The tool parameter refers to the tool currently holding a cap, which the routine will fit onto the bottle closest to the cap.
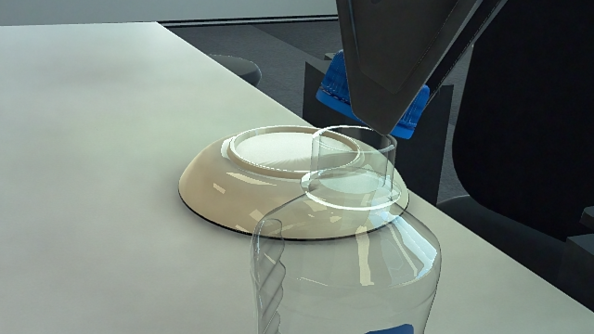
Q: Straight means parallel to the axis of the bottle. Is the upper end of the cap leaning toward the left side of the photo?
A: No

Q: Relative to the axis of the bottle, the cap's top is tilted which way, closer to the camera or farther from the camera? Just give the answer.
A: farther

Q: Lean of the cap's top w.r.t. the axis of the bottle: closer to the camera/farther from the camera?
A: farther
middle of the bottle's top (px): (354, 138)
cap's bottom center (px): (362, 117)
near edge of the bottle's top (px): (353, 153)
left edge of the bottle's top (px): (312, 134)
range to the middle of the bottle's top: 20.6 cm
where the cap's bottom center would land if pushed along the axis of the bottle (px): (360, 139)
